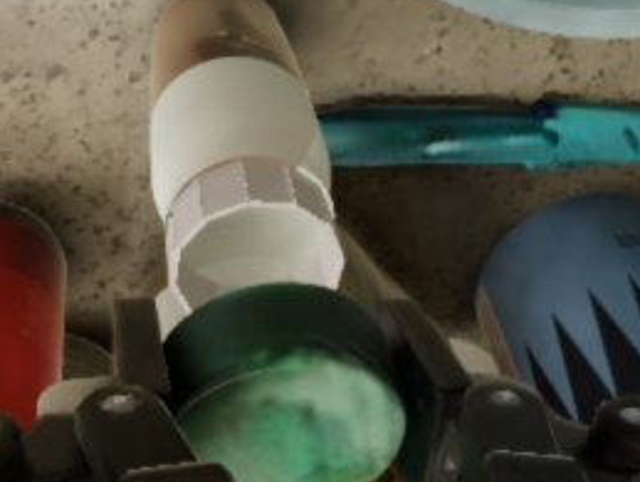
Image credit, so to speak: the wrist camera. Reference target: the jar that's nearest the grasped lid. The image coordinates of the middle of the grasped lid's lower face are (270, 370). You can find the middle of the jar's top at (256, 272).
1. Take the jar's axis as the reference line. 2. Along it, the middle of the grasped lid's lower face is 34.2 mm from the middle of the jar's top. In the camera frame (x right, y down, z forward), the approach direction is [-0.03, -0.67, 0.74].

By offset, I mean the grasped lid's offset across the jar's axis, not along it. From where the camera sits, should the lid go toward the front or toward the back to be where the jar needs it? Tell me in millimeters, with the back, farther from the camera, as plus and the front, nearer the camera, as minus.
+7 mm
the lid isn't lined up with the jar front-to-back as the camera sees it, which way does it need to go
back, away from the camera
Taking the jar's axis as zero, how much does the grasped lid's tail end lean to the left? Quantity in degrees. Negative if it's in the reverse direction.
-0.7
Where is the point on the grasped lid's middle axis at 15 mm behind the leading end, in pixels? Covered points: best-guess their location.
(282, 437)
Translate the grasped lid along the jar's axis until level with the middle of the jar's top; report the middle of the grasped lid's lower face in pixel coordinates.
(250, 246)
